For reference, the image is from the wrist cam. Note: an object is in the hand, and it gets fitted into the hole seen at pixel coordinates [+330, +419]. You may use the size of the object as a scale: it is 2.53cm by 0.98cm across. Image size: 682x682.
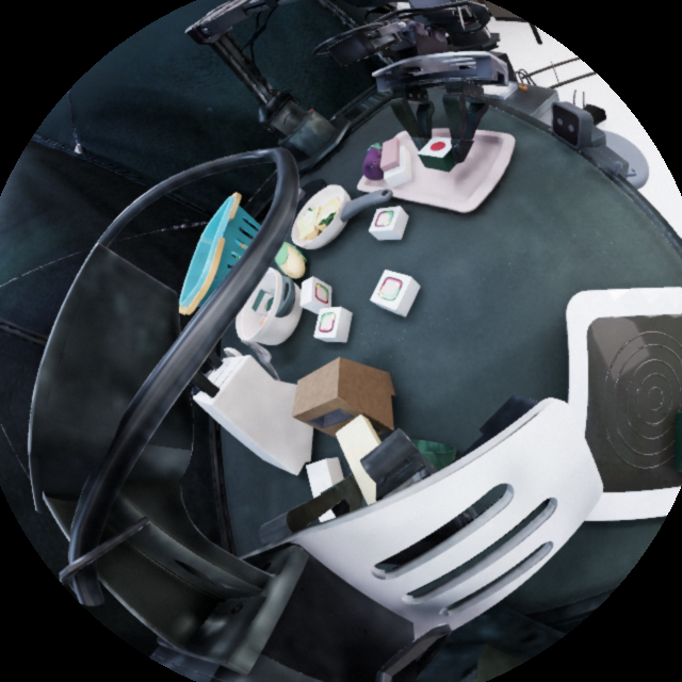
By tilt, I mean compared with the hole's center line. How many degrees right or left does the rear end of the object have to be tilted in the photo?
22° left.

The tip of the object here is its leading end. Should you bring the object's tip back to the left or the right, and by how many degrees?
The right, 22°

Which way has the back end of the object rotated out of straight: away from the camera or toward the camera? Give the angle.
Toward the camera, 11°

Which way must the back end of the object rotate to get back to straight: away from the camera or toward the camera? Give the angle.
Away from the camera, 11°

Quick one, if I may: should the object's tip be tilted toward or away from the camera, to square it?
Toward

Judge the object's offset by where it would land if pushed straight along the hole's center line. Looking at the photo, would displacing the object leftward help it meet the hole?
Yes

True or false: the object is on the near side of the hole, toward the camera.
True

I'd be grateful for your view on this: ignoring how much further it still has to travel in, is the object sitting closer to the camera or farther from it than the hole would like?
closer

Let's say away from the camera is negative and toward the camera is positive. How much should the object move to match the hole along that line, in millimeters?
-7 mm

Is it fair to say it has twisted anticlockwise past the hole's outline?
No

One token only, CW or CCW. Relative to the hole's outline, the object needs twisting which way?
CCW
